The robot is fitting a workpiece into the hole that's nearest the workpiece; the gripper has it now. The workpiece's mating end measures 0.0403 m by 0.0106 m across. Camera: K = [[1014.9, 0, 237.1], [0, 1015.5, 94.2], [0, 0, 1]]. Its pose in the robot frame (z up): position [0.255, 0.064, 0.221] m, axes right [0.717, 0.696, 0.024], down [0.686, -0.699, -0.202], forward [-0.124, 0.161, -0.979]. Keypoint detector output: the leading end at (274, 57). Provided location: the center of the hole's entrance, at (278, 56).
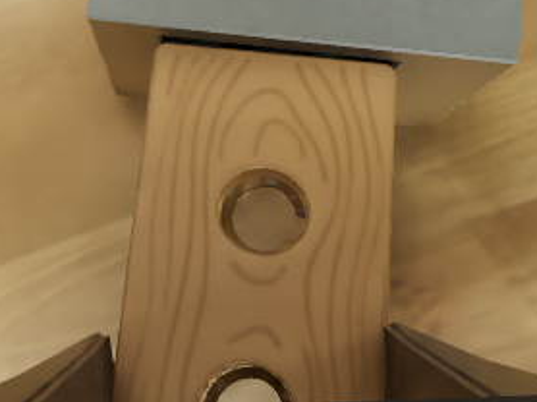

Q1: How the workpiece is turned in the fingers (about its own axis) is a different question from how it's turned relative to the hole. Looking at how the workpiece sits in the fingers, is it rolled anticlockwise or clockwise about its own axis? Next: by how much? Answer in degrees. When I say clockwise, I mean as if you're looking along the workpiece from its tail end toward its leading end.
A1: 0°
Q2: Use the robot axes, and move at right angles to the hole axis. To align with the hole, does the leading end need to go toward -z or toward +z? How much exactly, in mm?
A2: -z, 2 mm
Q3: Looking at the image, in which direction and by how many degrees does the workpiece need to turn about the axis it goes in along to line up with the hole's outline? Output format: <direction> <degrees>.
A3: clockwise 4
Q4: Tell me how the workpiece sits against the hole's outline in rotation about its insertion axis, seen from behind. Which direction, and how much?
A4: Counterclockwise, 4 degrees
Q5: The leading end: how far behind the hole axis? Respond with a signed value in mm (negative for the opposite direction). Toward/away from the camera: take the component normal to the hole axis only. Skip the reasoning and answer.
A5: -2
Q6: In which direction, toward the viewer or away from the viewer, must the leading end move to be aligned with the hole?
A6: away
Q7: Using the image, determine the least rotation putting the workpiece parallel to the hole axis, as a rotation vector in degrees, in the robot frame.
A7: [6, 5, 0]
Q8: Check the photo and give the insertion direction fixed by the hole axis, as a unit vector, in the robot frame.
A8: [-0.62, 0.78, 0.00]
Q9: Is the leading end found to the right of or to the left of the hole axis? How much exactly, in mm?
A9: left, 1 mm
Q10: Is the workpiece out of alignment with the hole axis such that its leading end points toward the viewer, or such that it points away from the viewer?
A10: away
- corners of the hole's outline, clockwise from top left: (158, 35), (402, 60), (389, 75), (160, 51)
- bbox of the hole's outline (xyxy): [158, 35, 402, 75]
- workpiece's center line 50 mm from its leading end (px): (248, 359)
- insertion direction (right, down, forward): [0.10, -0.97, 0.20]
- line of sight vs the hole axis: 76°
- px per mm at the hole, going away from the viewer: 1.4
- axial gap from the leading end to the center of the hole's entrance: 1 mm
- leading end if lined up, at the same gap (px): (277, 60)
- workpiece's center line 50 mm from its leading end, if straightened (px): (246, 359)
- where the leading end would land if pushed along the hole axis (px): (275, 52)
